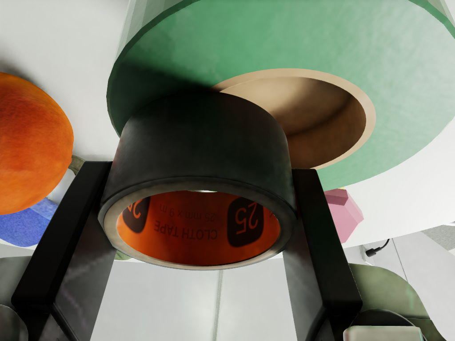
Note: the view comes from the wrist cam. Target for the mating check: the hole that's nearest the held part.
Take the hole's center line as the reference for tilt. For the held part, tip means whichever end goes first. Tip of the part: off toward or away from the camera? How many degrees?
Away, 11°
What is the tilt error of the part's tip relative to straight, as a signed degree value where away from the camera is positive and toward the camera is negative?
+11°
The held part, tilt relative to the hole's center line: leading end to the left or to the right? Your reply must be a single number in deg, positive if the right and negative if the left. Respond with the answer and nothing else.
-2
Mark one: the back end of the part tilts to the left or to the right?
right
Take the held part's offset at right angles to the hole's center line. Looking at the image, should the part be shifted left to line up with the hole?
No
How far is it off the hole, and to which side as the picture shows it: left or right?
19.7 mm to the left
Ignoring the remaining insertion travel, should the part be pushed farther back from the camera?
No.
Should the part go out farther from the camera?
No
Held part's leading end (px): (205, 155)
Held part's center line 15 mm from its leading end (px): (202, 198)
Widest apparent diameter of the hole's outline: 176 px
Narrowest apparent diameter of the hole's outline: 97 px
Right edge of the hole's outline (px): (361, 136)
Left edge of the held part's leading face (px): (123, 156)
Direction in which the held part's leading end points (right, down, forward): [0.00, -0.78, 0.62]
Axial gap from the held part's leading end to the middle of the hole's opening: 0.0043 m
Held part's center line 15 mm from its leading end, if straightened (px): (201, 204)
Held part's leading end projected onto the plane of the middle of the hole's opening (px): (205, 142)
